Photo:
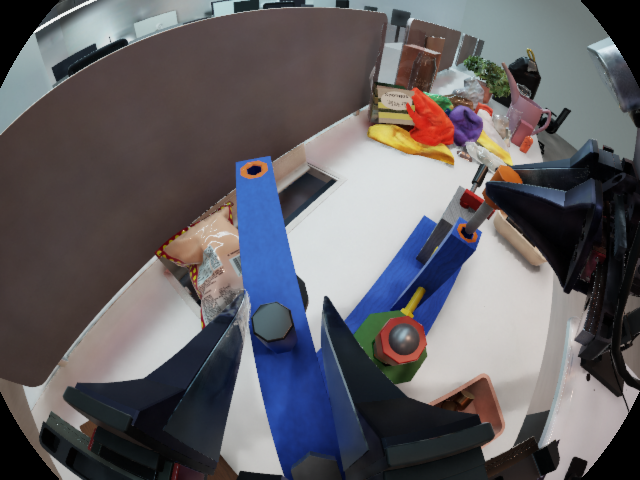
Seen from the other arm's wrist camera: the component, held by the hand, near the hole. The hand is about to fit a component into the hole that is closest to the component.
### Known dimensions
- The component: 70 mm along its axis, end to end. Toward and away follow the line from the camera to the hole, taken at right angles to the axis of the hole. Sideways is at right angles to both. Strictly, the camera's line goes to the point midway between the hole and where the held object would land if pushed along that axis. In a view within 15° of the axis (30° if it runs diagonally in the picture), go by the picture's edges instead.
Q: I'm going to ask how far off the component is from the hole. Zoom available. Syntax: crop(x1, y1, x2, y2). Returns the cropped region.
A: crop(430, 180, 530, 280)
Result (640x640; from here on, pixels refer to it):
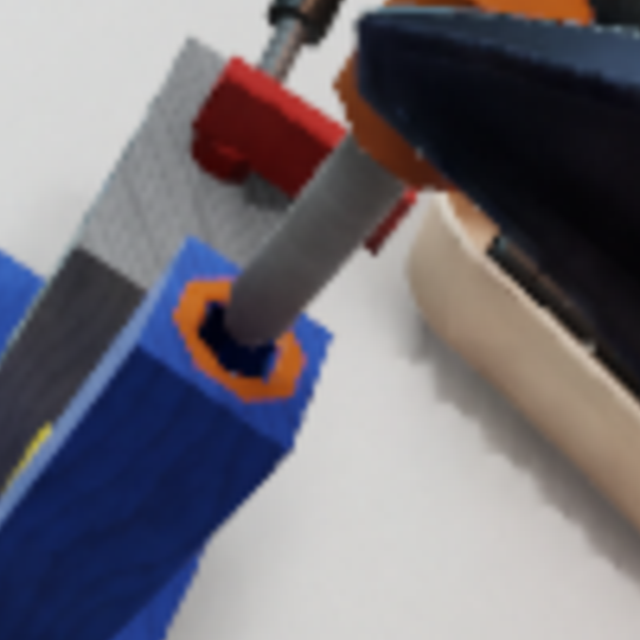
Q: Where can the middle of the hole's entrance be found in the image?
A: (240, 337)
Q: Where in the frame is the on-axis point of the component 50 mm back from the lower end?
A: (430, 92)
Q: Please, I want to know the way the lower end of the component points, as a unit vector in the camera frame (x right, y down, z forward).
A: [0.03, 0.49, 0.87]
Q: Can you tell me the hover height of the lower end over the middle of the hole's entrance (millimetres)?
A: 2 mm
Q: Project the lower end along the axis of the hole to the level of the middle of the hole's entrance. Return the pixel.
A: (235, 336)
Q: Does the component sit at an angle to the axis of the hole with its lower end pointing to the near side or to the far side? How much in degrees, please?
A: far side, 6°
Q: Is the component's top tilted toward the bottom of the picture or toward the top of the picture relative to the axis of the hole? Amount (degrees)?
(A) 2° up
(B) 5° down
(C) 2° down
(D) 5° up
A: C
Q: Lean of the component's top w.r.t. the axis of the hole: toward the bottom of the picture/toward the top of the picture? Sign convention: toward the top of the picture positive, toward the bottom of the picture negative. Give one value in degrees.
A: -2
